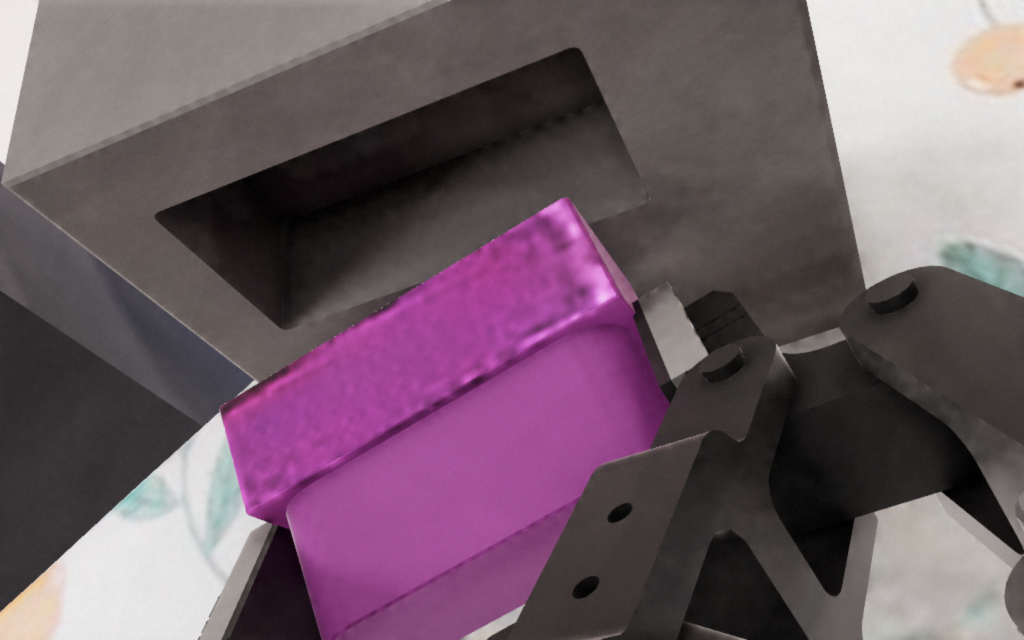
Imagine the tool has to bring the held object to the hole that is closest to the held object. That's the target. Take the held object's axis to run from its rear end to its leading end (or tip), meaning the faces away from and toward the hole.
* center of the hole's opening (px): (410, 208)
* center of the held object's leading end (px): (433, 343)
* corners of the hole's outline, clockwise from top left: (150, 215), (578, 44), (651, 201), (283, 331)
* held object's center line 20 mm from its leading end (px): (475, 445)
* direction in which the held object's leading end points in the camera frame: [-0.36, -0.78, 0.52]
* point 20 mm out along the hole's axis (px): (419, 314)
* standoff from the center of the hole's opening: 11.1 mm
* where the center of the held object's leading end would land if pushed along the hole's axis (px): (428, 289)
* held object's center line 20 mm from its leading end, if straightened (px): (443, 451)
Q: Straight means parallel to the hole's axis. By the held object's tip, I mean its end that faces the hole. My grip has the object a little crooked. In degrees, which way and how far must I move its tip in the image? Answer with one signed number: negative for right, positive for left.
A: -14°
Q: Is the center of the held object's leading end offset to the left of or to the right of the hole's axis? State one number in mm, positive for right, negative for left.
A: +1.7
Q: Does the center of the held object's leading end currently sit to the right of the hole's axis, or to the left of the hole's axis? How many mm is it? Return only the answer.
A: right, 1.7 mm
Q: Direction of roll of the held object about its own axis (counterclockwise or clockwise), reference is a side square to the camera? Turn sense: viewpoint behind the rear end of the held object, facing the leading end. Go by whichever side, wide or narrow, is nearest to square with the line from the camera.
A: counterclockwise
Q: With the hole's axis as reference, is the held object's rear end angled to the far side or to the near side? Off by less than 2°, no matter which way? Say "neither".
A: neither
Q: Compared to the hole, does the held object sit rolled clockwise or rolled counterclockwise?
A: counterclockwise
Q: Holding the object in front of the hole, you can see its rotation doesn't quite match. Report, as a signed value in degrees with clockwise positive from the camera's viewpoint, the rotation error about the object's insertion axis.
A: -3 degrees
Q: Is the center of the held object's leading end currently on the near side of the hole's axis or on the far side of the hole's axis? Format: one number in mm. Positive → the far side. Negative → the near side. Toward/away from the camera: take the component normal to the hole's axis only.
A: +21.2
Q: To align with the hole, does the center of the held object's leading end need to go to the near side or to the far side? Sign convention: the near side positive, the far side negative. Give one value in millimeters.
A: +21.2
